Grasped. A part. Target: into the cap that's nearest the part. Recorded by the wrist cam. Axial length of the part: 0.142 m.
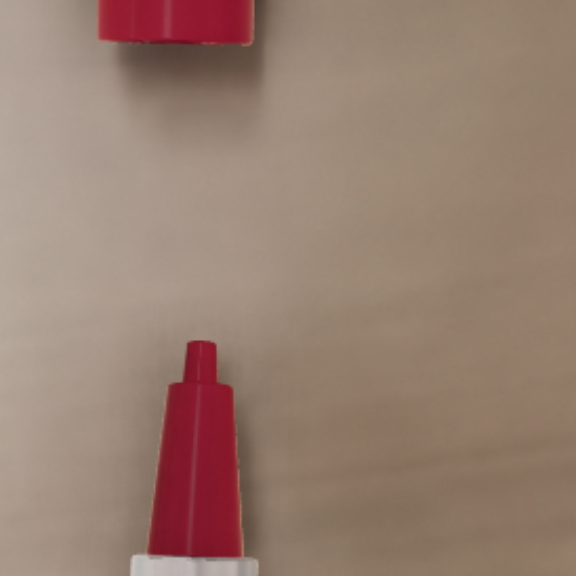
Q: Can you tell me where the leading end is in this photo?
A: (201, 342)

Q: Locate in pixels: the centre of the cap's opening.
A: (175, 43)

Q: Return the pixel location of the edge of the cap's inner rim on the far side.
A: (175, 43)

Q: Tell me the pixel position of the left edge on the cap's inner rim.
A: (108, 41)

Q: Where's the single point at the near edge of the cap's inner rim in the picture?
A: (174, 42)

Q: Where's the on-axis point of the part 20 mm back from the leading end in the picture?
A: (196, 510)

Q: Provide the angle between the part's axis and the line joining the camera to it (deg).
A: 81°

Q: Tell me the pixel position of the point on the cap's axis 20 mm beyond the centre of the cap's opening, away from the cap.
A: (172, 239)

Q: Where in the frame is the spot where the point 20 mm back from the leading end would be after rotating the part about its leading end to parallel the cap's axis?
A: (197, 501)

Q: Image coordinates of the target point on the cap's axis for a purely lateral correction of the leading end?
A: (170, 345)

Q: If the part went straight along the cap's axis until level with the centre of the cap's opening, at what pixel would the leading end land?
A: (209, 44)

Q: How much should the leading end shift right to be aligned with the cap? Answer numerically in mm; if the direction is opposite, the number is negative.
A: -3.7

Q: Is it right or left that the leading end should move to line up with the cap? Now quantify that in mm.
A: left, 3.7 mm

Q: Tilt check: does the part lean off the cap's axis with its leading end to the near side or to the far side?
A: far side

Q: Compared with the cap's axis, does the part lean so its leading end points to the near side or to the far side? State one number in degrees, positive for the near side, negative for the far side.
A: -21
